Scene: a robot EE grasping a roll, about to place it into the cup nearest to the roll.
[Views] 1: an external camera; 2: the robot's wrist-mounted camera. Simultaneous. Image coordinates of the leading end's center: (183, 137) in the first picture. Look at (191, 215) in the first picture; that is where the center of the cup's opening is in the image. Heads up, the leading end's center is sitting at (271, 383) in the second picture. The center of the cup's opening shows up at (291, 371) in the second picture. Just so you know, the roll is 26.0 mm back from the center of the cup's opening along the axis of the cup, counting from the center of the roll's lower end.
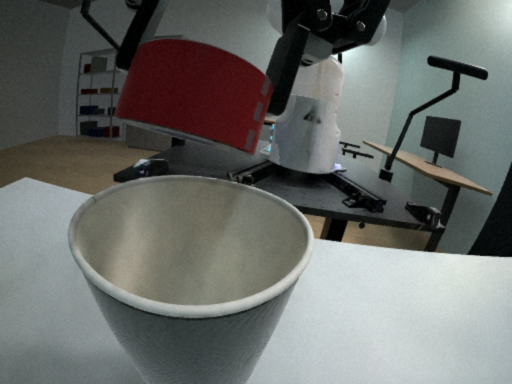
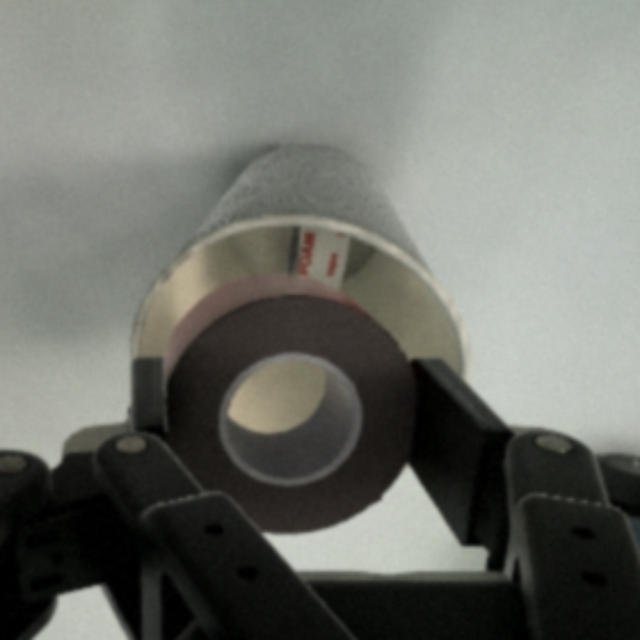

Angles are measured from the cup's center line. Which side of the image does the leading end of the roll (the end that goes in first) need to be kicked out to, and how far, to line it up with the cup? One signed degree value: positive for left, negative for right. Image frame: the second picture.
-11.3°
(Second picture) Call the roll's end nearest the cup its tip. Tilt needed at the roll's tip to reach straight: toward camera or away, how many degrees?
Toward, 12.2°
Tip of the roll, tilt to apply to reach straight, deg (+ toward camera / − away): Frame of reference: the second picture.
12.2°
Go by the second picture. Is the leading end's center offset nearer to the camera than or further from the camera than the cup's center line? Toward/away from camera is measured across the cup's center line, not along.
Nearer
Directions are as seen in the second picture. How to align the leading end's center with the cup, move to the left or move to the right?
Right
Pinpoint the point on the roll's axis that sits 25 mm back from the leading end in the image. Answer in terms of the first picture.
(204, 73)
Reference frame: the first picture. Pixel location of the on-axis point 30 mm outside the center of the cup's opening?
(196, 130)
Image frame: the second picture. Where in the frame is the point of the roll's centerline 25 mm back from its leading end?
(290, 421)
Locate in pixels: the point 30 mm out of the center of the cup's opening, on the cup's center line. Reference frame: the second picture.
(285, 431)
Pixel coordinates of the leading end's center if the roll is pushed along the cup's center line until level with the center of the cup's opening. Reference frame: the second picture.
(277, 335)
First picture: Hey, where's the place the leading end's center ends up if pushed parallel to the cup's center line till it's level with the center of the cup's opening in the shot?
(180, 203)
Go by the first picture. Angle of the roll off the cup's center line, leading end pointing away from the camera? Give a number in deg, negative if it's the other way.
-12.0
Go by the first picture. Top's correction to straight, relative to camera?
12.0° toward the camera.
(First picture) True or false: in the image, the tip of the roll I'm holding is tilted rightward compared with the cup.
False
